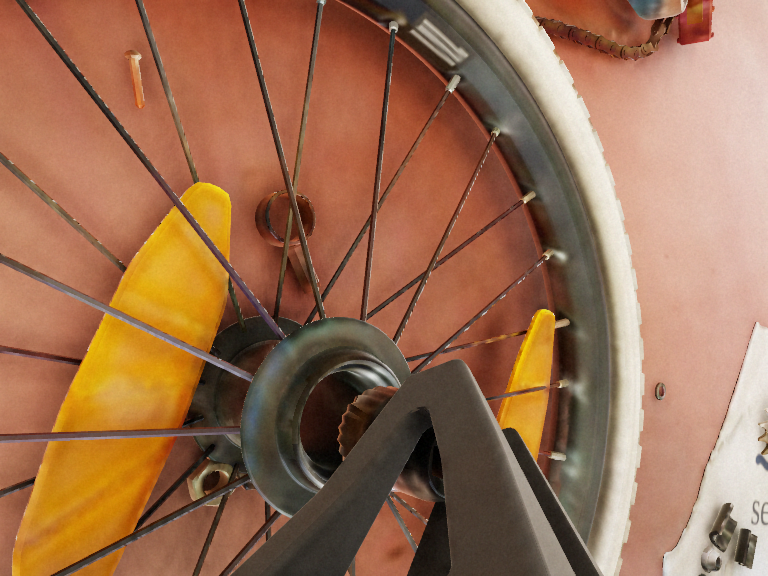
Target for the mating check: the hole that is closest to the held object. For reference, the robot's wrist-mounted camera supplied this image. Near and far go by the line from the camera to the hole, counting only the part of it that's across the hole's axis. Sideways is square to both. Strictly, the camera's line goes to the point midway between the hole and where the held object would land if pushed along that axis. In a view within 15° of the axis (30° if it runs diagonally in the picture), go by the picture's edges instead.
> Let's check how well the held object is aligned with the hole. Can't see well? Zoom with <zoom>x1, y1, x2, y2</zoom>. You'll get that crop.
<zoom>170, 260, 470, 560</zoom>
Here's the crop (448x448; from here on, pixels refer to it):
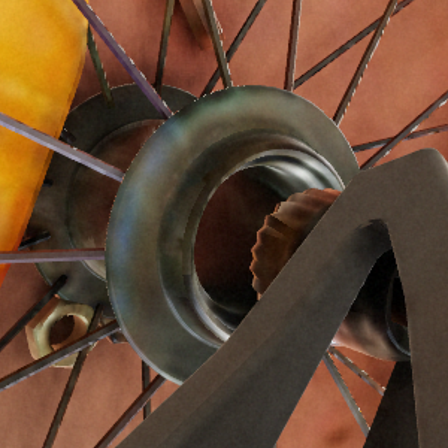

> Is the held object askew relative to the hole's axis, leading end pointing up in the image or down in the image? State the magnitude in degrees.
down, 1°

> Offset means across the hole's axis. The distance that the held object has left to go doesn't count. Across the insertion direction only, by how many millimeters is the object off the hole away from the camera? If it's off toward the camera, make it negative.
-4.0 mm

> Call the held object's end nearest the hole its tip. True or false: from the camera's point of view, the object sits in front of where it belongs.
True
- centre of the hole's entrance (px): (276, 245)
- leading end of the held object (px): (303, 256)
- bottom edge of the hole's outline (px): (245, 337)
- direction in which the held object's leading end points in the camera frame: [-0.59, 0.03, 0.80]
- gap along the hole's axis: 14.3 mm
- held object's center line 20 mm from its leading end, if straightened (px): (379, 282)
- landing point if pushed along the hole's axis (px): (259, 241)
